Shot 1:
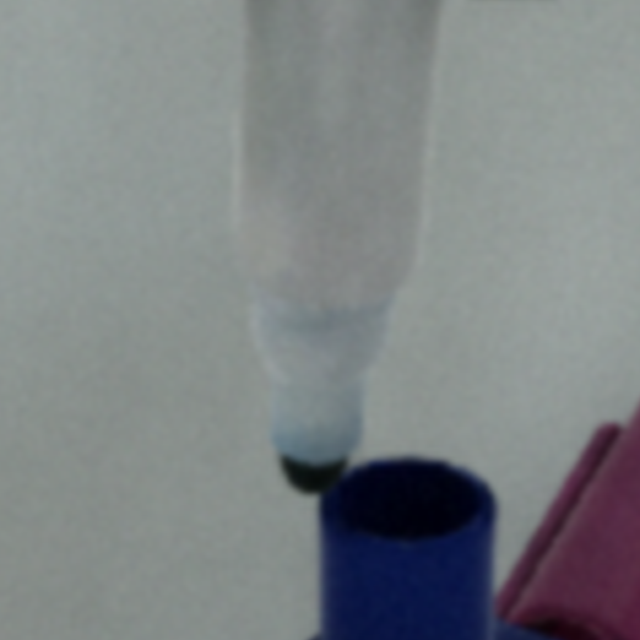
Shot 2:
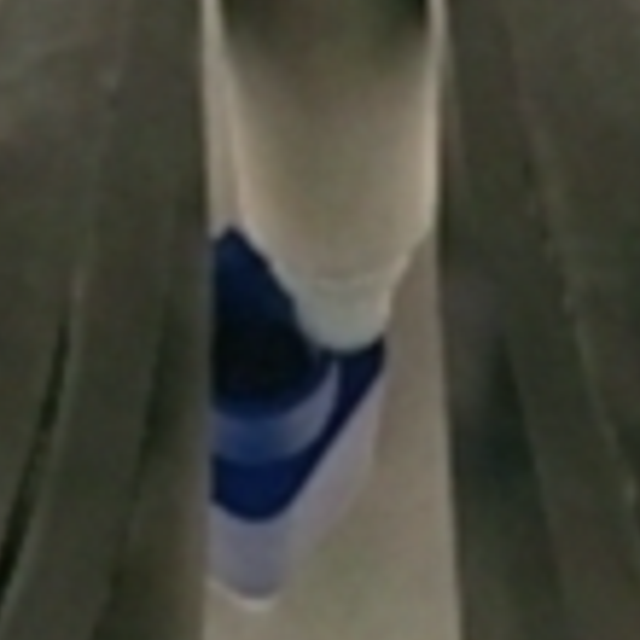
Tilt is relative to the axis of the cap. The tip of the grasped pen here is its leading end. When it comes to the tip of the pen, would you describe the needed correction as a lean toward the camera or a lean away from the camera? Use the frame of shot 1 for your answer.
Toward

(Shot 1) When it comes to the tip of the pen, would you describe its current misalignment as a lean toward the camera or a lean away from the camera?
Away

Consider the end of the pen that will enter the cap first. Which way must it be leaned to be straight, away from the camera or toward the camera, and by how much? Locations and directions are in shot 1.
Toward the camera, 10°

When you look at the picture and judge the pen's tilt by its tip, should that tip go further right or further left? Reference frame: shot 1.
The tip should go further right.

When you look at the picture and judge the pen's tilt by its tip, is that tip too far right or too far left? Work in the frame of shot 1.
The tip is too far left.

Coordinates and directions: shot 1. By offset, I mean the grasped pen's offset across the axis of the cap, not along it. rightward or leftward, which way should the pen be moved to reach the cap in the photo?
rightward

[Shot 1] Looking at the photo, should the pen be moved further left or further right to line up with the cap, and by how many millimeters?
Further right, 5 mm

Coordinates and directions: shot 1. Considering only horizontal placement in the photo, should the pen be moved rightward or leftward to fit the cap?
It should be moved rightward.
